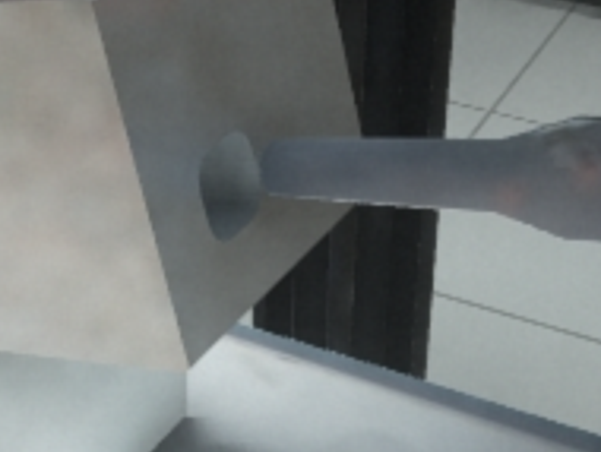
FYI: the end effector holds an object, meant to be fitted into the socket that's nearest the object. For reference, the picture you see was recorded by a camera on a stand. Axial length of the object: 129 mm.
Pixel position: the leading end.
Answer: (269,166)
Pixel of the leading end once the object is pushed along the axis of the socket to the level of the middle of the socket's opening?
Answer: (260,166)
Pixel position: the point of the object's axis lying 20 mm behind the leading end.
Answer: (442,173)
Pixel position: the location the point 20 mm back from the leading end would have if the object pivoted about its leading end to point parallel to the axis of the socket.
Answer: (440,170)
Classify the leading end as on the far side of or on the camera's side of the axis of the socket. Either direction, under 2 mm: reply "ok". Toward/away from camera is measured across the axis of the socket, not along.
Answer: far side
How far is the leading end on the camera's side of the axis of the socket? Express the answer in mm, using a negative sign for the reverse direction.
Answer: -5
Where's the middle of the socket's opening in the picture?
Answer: (230,186)
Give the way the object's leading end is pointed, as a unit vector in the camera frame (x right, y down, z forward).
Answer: [-0.88, 0.00, 0.47]
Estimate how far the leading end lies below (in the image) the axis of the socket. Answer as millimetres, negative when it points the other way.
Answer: -2
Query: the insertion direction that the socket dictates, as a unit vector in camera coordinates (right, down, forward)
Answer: [-0.87, 0.02, 0.49]
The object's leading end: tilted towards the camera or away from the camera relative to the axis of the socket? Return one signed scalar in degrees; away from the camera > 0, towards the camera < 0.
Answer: -1
